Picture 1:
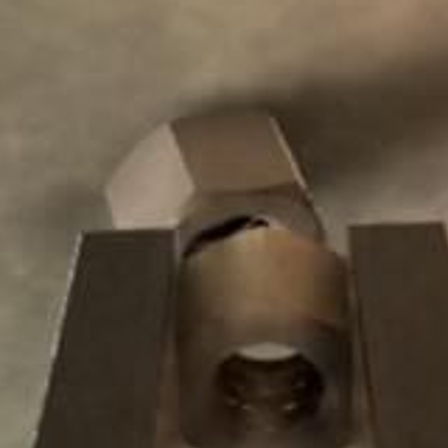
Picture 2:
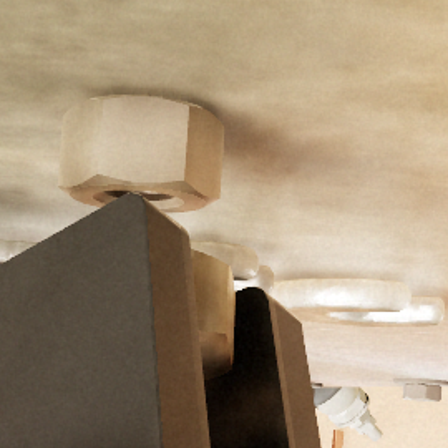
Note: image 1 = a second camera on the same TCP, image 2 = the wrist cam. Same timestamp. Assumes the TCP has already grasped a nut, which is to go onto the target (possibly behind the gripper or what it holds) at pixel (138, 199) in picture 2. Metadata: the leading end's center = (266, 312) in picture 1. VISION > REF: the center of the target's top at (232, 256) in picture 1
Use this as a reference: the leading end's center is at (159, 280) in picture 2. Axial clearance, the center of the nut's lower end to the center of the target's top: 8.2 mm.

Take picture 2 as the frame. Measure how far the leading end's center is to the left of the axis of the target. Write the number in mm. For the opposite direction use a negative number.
-2.6
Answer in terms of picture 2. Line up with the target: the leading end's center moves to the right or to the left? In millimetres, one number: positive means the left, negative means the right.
2.6
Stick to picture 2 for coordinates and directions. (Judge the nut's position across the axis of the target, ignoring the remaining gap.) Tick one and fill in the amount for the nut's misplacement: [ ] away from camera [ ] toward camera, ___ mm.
Toward camera, 2.2 mm
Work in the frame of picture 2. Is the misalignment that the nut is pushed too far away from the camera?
No
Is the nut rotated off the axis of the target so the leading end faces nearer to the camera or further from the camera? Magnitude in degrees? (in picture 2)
23° further
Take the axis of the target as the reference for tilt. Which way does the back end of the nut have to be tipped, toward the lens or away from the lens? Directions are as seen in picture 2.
Away from the lens
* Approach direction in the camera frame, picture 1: [-0.23, -0.73, 0.65]
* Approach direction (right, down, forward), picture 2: [0.07, -0.99, 0.11]
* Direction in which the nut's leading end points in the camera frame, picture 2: [0.08, -0.87, 0.49]
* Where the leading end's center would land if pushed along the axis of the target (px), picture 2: (165, 197)
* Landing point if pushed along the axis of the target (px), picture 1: (232, 227)
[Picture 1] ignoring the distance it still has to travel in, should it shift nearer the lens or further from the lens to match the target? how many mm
further from the lens, 3.3 mm
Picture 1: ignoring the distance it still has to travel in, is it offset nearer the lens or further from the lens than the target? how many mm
nearer the lens, 3.3 mm
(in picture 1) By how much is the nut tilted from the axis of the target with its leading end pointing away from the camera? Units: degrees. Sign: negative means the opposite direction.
18
